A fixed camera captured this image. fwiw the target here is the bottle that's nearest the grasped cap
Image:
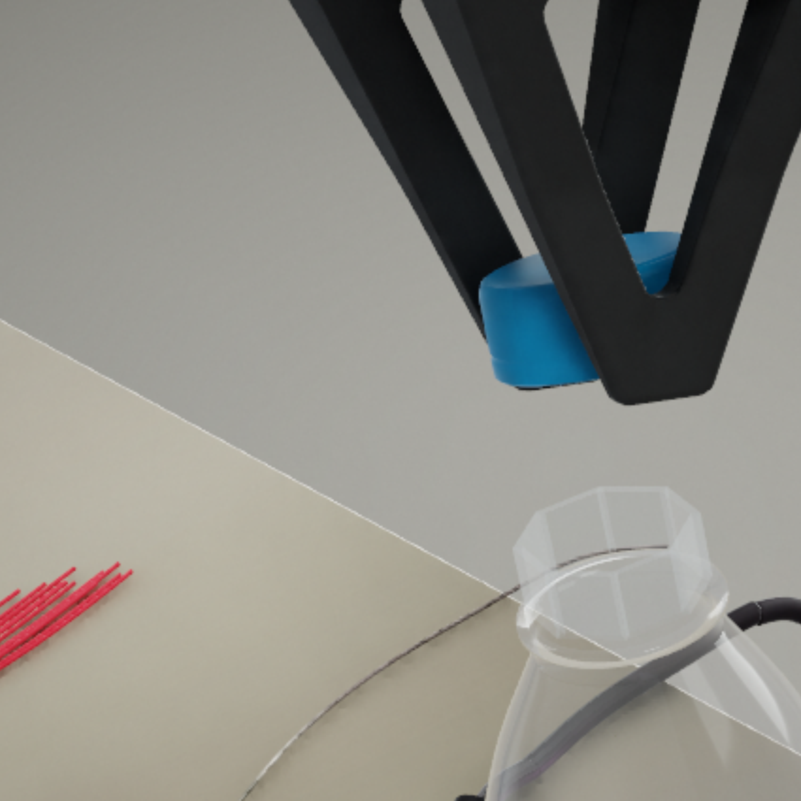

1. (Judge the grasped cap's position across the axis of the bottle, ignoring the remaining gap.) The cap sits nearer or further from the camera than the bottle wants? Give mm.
Further, 8 mm.

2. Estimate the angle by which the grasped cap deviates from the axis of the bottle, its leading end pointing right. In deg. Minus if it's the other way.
0

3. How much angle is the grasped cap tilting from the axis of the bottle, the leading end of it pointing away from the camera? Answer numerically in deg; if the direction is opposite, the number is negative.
-15

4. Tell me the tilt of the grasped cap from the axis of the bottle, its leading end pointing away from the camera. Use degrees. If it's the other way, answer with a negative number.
-15

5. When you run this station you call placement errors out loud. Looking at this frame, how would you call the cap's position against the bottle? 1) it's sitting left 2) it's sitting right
2

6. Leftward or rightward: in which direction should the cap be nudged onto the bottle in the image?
Leftward
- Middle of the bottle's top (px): (605, 530)
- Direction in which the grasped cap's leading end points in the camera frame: [0.21, 0.95, 0.22]
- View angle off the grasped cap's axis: 79 degrees
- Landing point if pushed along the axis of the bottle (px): (635, 497)
